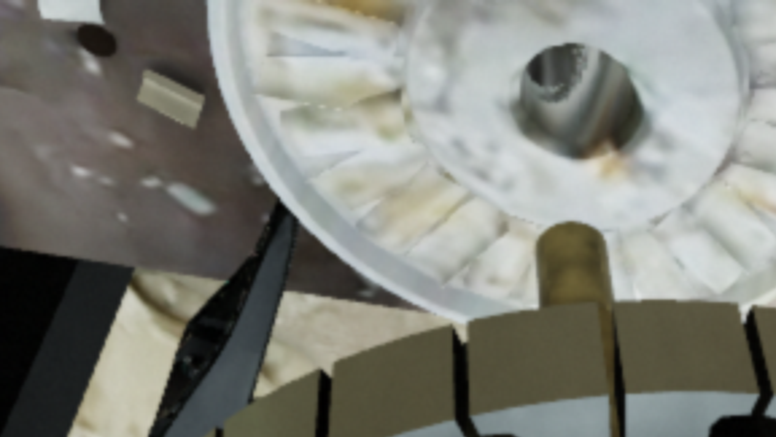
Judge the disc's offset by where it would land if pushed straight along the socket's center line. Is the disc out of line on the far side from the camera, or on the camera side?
On the far side from the camera, 7.0 mm.

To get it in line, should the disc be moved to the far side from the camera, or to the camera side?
To the camera side, 7.0 mm.

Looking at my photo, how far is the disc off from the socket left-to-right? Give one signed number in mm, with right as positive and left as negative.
+0.9 mm

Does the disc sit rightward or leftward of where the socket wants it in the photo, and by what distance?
Rightward, 0.9 mm

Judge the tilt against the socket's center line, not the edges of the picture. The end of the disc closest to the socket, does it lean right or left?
It leans left.
